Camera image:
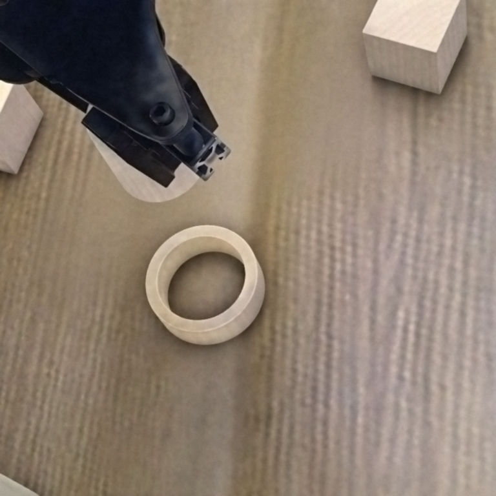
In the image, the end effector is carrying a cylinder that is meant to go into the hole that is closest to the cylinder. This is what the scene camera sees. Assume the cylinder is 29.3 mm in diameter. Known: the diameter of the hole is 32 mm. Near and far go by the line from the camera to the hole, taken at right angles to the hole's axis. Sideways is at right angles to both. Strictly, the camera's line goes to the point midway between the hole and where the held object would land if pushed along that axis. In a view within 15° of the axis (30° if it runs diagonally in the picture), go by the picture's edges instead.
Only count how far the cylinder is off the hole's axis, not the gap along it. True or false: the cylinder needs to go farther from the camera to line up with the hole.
False
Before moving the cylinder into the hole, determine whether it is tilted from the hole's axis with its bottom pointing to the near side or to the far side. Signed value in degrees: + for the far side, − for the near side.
-1
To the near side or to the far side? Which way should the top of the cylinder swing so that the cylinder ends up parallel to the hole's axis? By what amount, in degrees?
1 deg to the near side
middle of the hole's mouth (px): [200, 277]
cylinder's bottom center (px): [161, 161]
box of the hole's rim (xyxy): [156, 235, 245, 319]
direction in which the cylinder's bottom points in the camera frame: [0.21, 0.42, 0.88]
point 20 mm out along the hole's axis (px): [187, 255]
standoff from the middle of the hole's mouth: 60.9 mm
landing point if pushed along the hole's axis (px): [206, 239]
